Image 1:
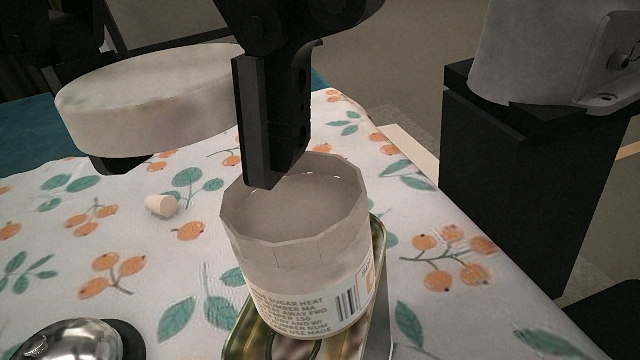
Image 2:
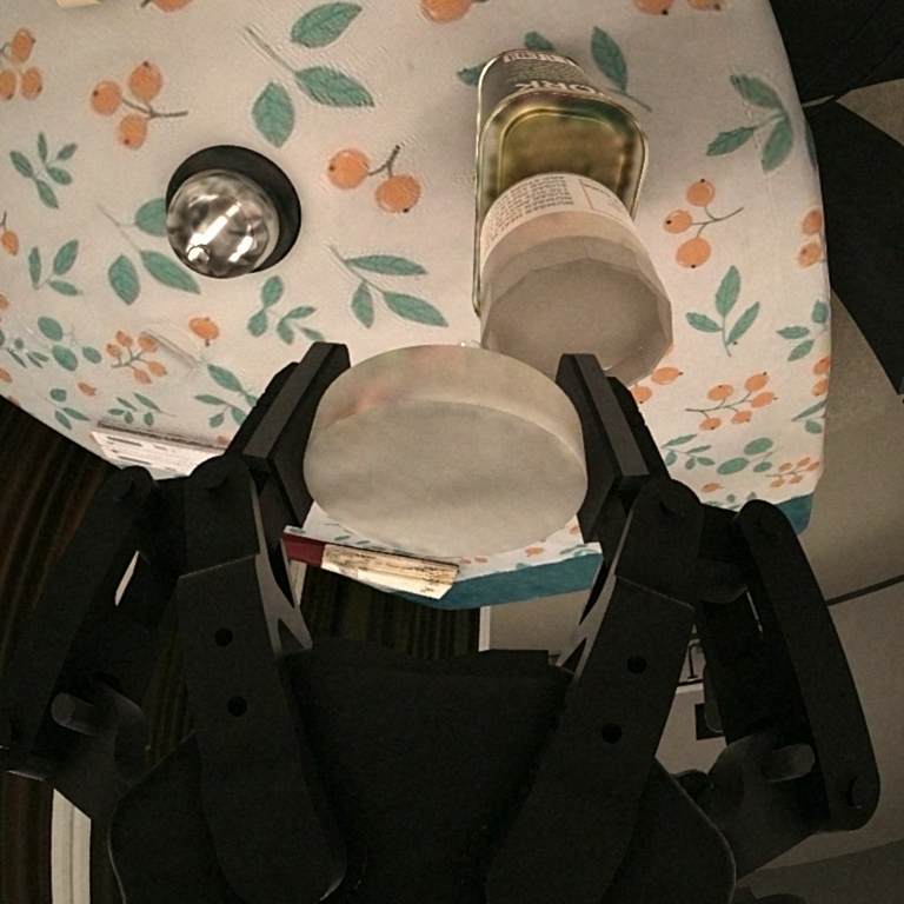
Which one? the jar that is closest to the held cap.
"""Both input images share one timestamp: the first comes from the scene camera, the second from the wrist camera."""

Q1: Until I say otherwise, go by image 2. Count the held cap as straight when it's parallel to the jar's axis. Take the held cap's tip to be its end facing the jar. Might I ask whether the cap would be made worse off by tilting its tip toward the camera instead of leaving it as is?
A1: No
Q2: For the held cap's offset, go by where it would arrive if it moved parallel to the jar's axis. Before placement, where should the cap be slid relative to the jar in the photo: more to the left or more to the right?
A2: It should be slid more to the right.
